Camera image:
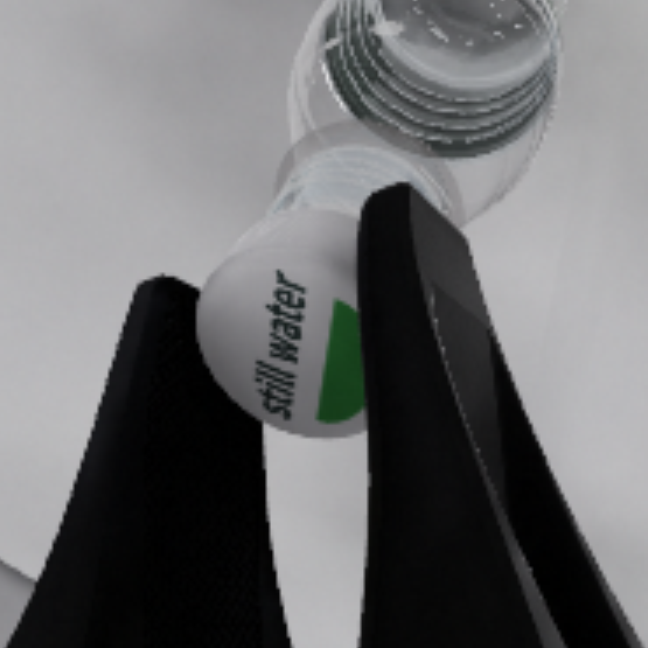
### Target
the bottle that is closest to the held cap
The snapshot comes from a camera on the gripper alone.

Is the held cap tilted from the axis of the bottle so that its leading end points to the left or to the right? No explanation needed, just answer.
right
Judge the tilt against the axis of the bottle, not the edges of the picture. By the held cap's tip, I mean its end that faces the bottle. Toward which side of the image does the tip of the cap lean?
Right
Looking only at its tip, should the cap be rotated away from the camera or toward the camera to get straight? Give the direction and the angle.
Toward the camera, 4°
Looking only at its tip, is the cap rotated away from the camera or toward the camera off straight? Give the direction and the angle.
Away from the camera, 4°
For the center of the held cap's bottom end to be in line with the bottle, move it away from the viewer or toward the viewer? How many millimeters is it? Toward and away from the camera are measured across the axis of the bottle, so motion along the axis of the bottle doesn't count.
2.3 mm toward
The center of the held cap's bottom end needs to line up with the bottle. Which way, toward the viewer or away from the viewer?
toward
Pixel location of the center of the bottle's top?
(339, 269)
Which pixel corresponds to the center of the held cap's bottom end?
(326, 306)
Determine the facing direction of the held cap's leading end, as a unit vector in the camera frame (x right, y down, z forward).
[0.35, -0.50, 0.79]
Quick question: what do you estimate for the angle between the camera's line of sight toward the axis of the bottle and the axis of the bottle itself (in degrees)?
38
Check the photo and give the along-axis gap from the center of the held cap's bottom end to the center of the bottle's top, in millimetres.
6.3
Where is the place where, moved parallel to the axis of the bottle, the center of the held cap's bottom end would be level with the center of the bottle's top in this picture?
(337, 282)
